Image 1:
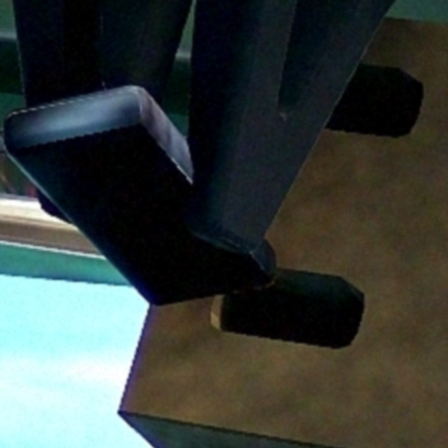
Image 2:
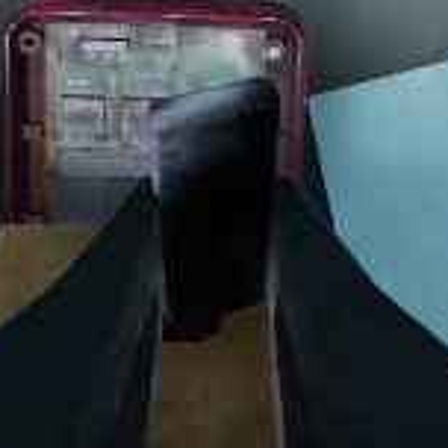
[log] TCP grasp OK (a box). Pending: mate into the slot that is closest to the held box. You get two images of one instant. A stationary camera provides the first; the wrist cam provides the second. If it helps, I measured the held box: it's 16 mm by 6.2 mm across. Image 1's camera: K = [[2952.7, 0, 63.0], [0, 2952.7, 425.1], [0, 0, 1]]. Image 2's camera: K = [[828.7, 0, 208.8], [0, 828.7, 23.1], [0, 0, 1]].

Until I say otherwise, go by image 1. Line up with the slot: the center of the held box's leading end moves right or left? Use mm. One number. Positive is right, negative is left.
7.5

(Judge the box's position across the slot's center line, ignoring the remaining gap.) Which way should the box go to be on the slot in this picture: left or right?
right

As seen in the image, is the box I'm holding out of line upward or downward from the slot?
upward

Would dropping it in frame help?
Yes

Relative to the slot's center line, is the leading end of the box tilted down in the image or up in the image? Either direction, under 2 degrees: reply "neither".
neither

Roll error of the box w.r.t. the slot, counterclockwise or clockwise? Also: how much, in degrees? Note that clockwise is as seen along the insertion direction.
Counterclockwise, 19 degrees

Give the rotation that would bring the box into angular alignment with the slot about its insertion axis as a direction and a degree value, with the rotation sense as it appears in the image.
clockwise 19 deg

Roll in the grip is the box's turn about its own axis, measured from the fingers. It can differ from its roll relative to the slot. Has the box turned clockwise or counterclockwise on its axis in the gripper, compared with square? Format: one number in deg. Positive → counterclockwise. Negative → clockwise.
19

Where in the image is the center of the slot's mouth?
(288,305)

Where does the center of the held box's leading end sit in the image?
(214,279)

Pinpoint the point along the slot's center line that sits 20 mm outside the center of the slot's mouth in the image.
(231,238)

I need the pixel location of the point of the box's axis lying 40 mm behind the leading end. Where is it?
(90,139)

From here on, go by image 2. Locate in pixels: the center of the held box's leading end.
(215,305)

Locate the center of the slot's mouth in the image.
(164,314)

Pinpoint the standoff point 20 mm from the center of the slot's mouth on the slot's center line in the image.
(160,242)

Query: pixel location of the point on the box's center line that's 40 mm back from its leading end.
(214,131)

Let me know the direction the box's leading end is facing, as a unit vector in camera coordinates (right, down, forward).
[0.01, 0.75, 0.66]

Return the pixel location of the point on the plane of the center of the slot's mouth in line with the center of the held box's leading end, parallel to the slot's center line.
(214,318)

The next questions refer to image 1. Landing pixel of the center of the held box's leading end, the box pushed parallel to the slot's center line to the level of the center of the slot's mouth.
(226,292)

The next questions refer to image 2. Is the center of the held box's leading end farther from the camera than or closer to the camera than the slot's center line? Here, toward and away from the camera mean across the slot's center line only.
Closer
